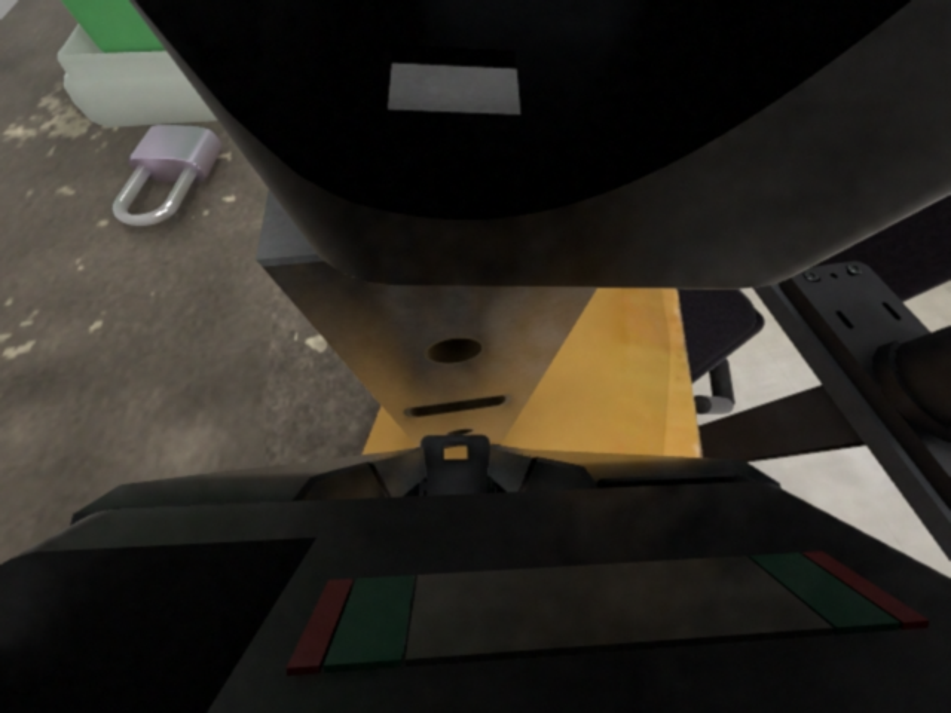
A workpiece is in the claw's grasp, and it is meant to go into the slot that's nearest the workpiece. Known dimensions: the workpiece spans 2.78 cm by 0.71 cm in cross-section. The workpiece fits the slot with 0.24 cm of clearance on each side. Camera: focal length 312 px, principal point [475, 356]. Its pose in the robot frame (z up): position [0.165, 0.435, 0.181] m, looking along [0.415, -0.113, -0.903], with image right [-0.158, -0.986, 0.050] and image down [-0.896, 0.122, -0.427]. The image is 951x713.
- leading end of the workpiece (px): [455, 434]
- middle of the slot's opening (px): [458, 406]
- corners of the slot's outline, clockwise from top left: [407, 408], [507, 394], [503, 404], [412, 417]
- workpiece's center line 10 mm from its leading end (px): [455, 464]

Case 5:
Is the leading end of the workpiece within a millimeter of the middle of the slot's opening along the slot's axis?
no
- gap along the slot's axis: 7.6 mm
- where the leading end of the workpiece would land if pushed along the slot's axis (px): [452, 413]
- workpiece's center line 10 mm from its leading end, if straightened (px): [459, 464]
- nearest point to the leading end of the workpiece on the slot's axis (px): [461, 428]

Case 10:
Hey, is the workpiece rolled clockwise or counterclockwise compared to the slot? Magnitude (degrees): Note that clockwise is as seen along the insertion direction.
10 deg clockwise

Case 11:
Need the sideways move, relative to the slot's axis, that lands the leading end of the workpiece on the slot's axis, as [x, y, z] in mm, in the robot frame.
[0.0, -2.1, 8.0]

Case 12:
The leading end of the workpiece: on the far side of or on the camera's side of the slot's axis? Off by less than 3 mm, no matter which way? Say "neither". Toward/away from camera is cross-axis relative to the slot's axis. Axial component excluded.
far side

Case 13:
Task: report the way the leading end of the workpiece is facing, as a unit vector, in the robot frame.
[0.99, -0.11, 0.04]

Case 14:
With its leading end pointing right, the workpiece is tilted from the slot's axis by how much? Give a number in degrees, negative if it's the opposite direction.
6

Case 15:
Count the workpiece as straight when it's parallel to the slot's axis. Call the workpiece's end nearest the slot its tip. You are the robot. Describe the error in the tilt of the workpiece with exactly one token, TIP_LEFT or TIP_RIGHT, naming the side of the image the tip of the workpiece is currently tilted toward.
TIP_RIGHT

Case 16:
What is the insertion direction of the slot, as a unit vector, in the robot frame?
[1.00, -0.01, 0.00]
